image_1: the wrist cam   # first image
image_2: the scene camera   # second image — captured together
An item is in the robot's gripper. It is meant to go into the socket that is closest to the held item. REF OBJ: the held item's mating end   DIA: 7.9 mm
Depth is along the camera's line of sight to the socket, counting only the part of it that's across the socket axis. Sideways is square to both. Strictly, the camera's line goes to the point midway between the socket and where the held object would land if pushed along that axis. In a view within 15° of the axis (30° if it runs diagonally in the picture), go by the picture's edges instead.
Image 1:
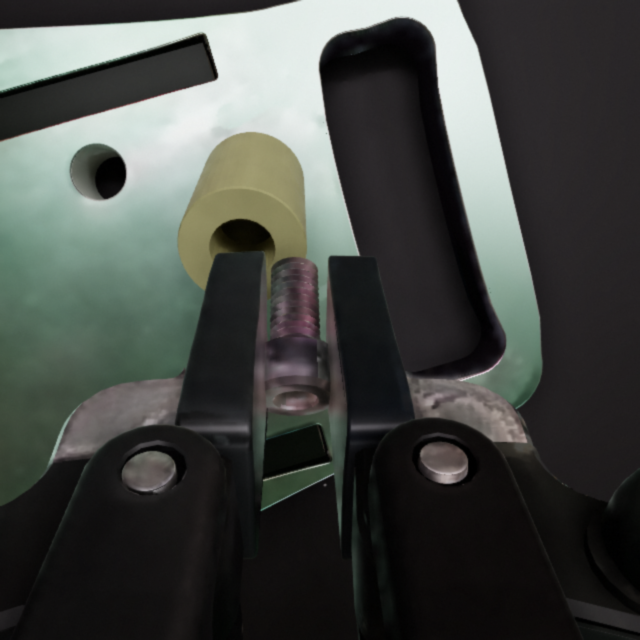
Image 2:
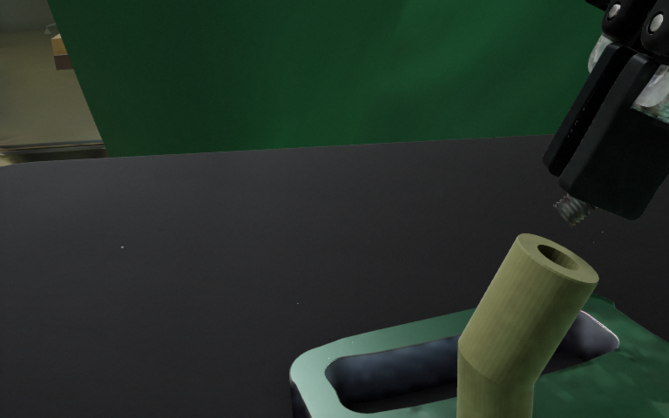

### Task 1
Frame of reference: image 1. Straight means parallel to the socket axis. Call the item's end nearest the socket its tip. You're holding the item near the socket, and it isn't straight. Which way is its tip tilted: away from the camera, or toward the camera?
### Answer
toward

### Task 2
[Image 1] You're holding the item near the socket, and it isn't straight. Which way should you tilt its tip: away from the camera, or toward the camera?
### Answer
away

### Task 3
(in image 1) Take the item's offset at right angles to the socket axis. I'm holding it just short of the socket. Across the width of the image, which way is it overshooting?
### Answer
To the right.

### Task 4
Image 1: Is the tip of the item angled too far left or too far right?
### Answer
Too far left
